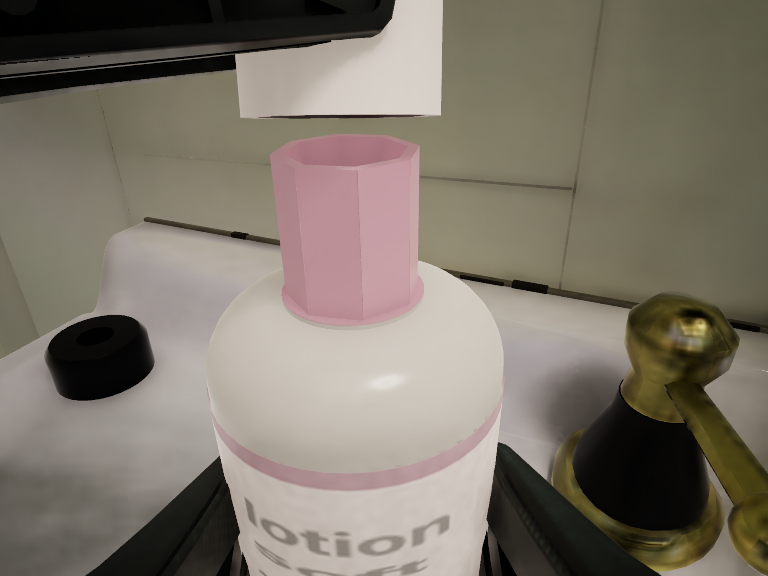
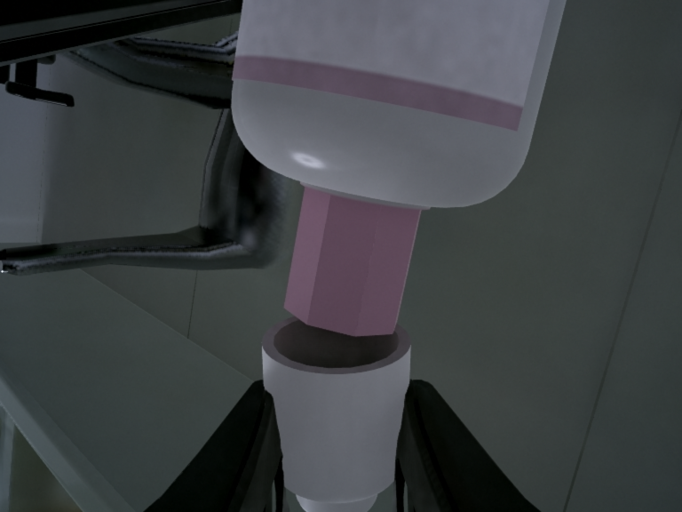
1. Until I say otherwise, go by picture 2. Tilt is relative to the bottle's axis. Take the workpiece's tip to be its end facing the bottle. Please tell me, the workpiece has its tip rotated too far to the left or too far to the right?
Too far to the left.
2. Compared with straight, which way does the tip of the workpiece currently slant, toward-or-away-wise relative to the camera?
Toward the camera
